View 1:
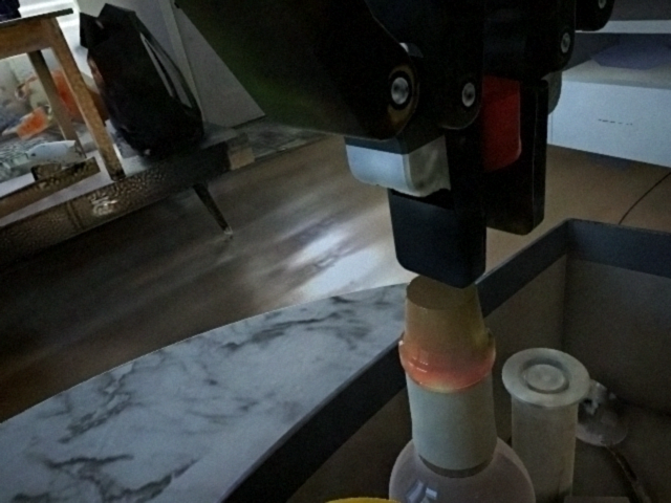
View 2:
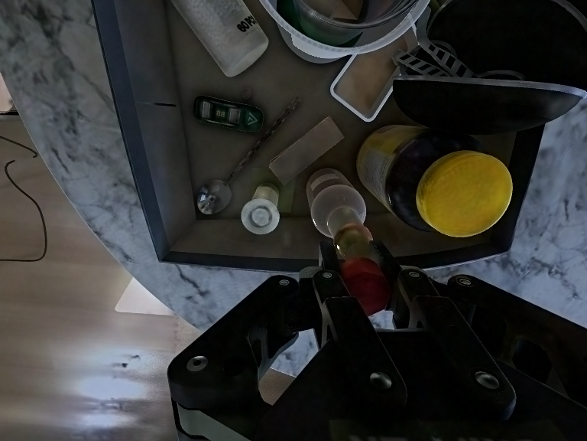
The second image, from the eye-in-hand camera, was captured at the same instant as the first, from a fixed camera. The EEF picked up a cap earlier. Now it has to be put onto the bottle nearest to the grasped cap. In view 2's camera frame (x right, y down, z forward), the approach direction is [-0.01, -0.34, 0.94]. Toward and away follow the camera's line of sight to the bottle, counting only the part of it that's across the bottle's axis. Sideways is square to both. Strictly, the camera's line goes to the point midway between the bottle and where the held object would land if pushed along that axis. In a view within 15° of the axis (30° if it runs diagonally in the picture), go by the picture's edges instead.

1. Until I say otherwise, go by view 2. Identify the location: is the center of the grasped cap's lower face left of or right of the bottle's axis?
left

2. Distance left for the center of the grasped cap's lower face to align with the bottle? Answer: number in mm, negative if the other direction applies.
-5.8

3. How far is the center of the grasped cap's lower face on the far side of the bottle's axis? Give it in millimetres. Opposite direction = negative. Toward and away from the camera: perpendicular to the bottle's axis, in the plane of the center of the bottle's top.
-7.7
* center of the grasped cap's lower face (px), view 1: (466,154)
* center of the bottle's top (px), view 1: (440,288)
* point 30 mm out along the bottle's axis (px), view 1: (430,183)
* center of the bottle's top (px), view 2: (359,255)
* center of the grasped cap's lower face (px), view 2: (358,278)
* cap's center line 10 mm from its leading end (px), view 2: (363,289)
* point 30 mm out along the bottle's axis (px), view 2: (372,281)
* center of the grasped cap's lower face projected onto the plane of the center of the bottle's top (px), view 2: (346,248)
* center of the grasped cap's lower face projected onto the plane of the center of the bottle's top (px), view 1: (473,277)
